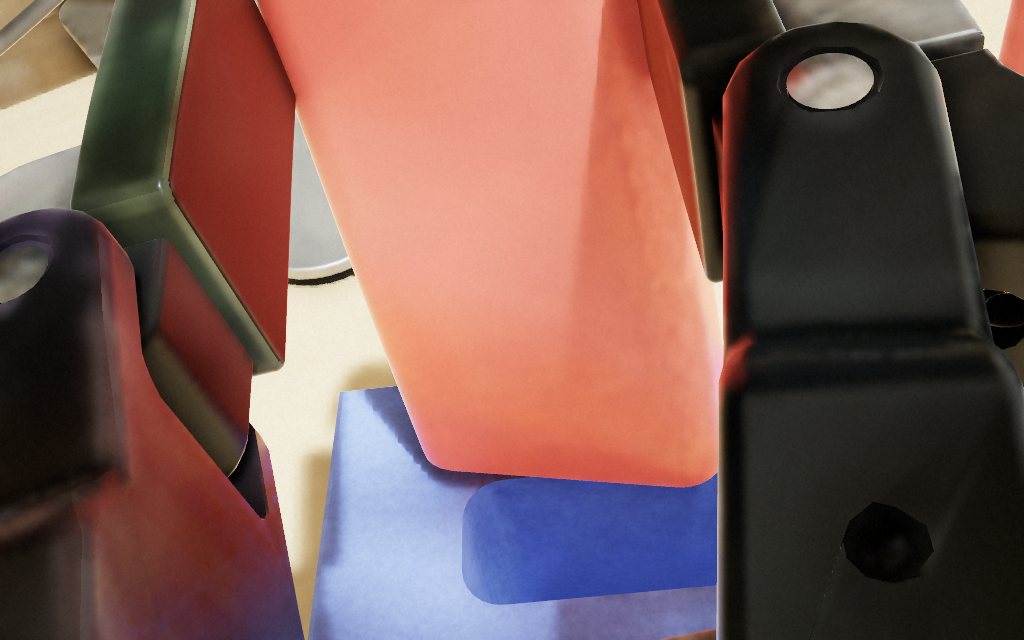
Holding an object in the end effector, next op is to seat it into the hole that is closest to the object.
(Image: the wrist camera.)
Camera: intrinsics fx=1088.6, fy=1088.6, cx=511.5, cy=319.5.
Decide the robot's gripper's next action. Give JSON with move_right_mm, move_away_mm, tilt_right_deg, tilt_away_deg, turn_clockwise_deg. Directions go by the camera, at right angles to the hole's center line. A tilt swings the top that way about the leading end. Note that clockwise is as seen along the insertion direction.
{"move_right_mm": 4.9, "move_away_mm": -12.5, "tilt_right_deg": 4, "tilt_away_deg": 1, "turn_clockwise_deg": -15}
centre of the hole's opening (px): (623, 527)
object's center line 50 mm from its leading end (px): (498, 145)
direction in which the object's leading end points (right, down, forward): [0.21, 0.69, 0.70]
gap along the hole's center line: 8 mm
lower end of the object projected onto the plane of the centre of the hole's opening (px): (579, 461)
